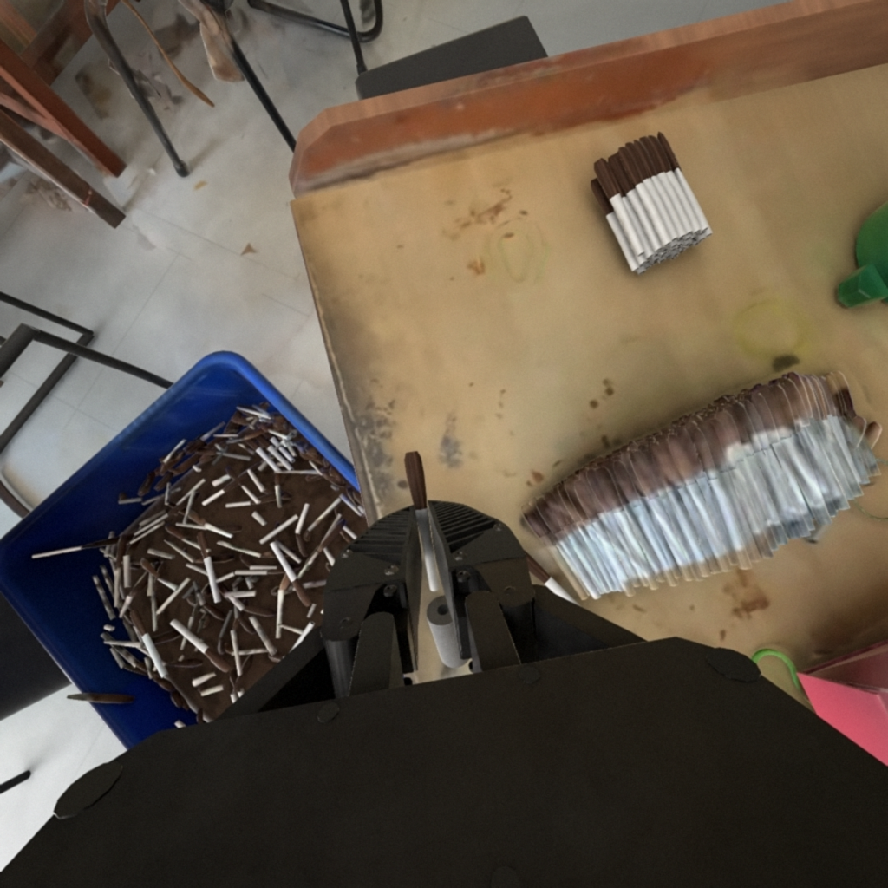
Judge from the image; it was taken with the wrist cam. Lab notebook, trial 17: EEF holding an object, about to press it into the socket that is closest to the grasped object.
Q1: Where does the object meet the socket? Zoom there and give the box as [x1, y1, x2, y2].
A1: [390, 510, 500, 620]
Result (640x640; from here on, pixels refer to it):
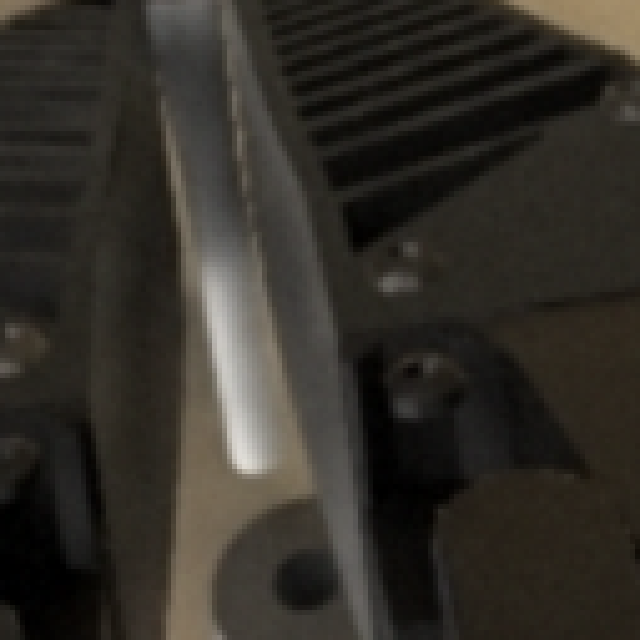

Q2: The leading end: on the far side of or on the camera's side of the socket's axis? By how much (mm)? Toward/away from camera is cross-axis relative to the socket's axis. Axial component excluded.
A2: 3.7 mm to the far side

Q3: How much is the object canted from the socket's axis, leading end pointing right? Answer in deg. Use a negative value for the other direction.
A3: -6.5

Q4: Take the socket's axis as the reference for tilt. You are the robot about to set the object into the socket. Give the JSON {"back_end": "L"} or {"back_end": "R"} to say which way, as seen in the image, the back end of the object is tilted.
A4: {"back_end": "R"}

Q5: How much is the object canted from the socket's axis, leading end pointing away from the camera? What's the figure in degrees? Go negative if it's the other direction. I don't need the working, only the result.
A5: -12.7

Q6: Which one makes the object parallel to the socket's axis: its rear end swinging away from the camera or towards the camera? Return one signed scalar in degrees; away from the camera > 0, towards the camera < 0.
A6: -12.7

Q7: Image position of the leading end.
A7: [259, 455]

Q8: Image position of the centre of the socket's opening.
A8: [307, 579]

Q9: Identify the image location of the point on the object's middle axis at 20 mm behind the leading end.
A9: [220, 229]

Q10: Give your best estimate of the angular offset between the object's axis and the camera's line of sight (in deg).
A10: 56.0

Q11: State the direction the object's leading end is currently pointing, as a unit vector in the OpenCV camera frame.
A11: [0.15, 0.97, 0.20]

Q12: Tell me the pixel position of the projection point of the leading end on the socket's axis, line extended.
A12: [279, 487]

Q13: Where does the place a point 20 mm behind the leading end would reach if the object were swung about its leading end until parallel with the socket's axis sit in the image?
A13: [202, 270]

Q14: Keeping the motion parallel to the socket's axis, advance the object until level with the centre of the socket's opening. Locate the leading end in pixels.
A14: [287, 546]

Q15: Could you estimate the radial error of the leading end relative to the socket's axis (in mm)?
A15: 3.8
